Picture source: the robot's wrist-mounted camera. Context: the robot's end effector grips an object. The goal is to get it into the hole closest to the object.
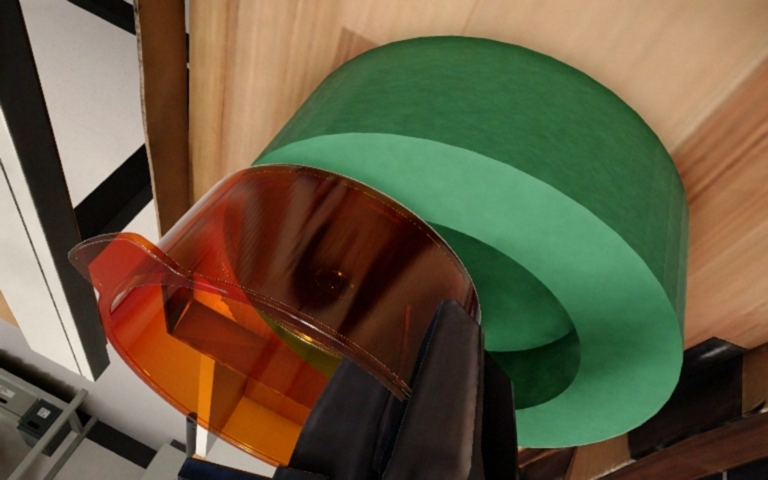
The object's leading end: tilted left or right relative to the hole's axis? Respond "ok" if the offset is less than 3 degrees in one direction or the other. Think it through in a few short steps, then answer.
Leading end at [337, 277]
30 mm back along its center line: [285, 372]
If it were straight, that would be at [283, 371]
The difference has a component of 1.5 px right
At about 4.28 px/mm, that's 1.5 / 4.28 = 0.4 mm
Its back end leans asin(0.4 / 30) = 1° that way, so its leading end points left
=> ok
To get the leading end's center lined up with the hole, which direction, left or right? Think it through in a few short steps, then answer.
Leading end at [337, 277], hole at [424, 326]
Gap along the axis ≈ 2.2 mm
Pushed straight in, it lands at [341, 271]
Its miss has a component of 98.7 px left
Scale that way ≈ 3.69 px/mm
Offset = 98.7 / 3.69 = 26.7 mm
=> right
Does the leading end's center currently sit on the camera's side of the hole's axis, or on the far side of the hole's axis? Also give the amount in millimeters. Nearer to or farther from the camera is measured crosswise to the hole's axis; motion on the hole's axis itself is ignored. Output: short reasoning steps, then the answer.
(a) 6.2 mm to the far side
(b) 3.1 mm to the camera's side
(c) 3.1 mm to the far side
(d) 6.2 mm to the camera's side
Leading end at [337, 277], hole at [424, 326]
Gap along the axis ≈ 2.2 mm
Pushed straight in, it lands at [341, 271]
Its miss has a component of 12.5 px towards the camera
Scale that way ≈ 2.02 px/mm
Offset = 12.5 / 2.02 = 6.2 mm
=> d
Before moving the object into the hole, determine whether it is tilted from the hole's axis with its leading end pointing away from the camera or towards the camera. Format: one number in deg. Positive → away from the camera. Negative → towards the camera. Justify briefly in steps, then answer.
Leading end at [337, 277]
30 mm back along its center line: [285, 372]
If it were straight, that would be at [283, 371]
The difference has a component of 0.2 px towards the camera
At about 1.75 px/mm, that's 0.2 / 1.75 = 0.1 mm
Its back end leans asin(0.1 / 30) = 0° that way
=> 0
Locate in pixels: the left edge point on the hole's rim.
[291, 260]
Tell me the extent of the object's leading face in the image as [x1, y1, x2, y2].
[208, 159, 481, 364]
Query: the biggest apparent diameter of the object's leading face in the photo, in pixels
297
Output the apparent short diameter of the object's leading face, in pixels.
166
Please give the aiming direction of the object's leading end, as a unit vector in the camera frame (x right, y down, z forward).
[0.36, -0.69, 0.63]
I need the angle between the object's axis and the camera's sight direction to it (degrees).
57
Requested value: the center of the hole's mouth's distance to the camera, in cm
15.8 cm
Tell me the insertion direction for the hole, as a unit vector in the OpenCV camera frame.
[0.37, -0.69, 0.62]
